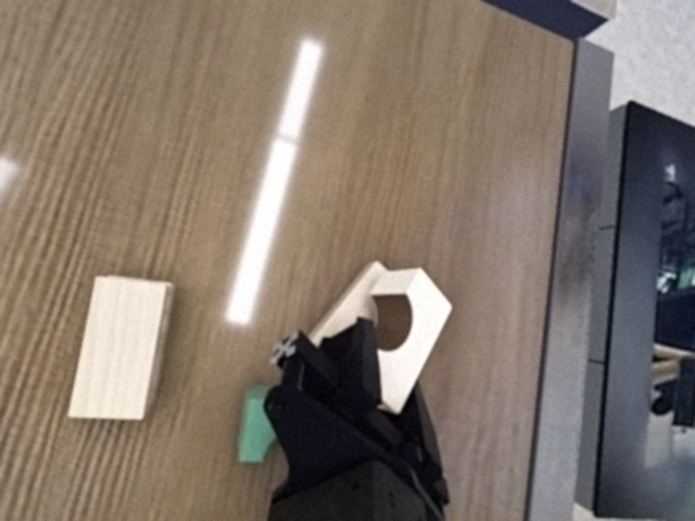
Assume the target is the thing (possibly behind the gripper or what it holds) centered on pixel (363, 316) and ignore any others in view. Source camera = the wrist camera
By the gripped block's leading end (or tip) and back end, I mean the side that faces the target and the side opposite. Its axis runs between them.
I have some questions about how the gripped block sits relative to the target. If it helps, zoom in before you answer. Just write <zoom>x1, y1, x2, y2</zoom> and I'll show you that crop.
<zoom>250, 180, 540, 470</zoom>
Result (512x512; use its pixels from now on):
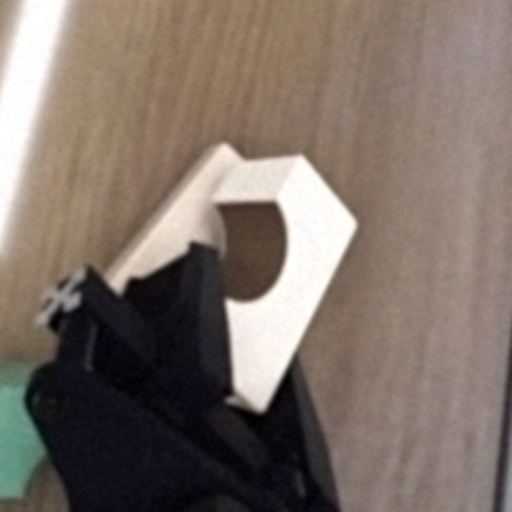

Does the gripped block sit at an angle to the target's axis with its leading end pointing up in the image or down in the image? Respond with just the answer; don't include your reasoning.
Down

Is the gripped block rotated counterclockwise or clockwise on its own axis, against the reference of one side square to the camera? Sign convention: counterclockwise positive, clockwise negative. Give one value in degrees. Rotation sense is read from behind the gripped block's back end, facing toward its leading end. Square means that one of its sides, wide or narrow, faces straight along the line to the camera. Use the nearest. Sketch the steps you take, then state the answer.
Across its leading end, its midline runs from (159, 362) to (260, 194)
Square to the camera, that would run from (204, 380) to (221, 170)
So it's rolled about 33° clockwise
So: -33

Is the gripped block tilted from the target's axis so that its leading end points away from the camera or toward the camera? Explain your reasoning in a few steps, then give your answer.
If it were straight, the gripped block would be seen about 21° from end-on
It's seen about 40° from end-on
Its back end leans 40 - 21 = 19° away from the camera, so its leading end points toward the camera
So: Toward
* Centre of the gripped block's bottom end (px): (213, 272)
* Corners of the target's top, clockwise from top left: (224, 140), (287, 199), (175, 346), (105, 287)
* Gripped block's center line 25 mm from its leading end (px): (274, 278)
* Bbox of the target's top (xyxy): [105, 140, 287, 346]
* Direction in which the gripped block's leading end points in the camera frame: [-0.59, 0.09, 0.80]
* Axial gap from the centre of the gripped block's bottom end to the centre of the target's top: 12.9 mm
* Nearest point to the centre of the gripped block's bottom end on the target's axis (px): (215, 244)
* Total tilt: 19°
